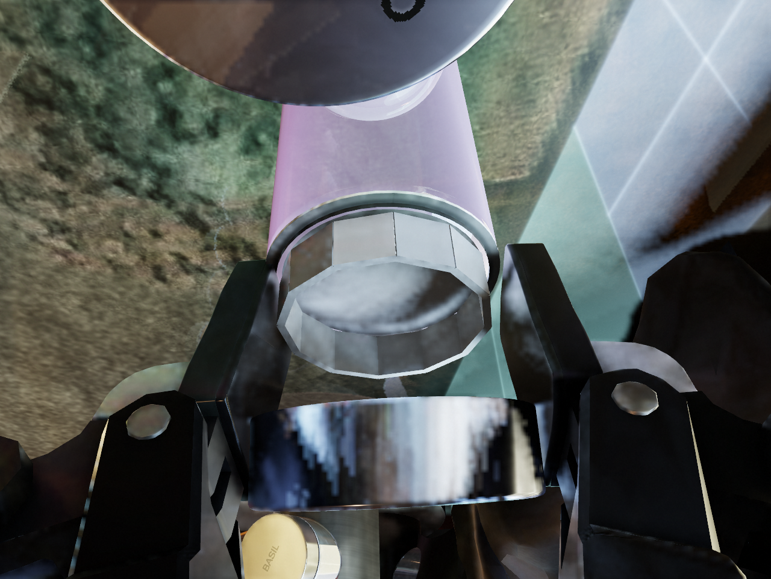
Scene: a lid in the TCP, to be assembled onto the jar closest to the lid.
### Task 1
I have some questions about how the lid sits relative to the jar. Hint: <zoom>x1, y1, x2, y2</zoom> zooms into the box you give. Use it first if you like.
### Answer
<zoom>140, 119, 600, 579</zoom>
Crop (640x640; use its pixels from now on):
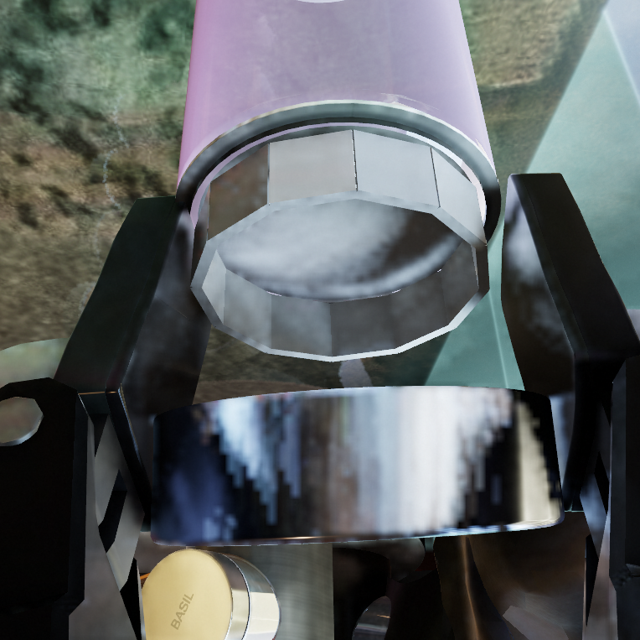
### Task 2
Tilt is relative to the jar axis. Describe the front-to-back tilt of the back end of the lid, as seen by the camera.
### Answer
Leaning away from the camera
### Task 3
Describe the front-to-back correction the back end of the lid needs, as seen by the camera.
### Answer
Leaning toward the camera
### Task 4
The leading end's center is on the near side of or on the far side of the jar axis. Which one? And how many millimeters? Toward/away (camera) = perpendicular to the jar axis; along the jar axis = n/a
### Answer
Near side, 0.4 mm
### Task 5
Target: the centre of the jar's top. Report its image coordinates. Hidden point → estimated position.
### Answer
x=341, y=288
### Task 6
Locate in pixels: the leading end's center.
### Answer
x=351, y=413
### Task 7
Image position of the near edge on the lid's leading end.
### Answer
x=350, y=387
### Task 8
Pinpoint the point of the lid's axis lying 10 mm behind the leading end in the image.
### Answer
x=356, y=507
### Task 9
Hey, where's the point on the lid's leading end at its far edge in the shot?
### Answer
x=352, y=430
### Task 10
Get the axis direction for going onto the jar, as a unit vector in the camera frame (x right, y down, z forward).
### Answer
[-0.04, -0.79, 0.61]
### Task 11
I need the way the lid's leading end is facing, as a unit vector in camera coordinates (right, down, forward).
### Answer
[-0.05, -0.95, 0.31]
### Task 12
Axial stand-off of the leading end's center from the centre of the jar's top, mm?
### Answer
17.1 mm
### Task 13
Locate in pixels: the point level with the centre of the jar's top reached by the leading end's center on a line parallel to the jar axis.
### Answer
x=344, y=286
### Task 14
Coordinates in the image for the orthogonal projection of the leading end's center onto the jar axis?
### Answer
x=348, y=415
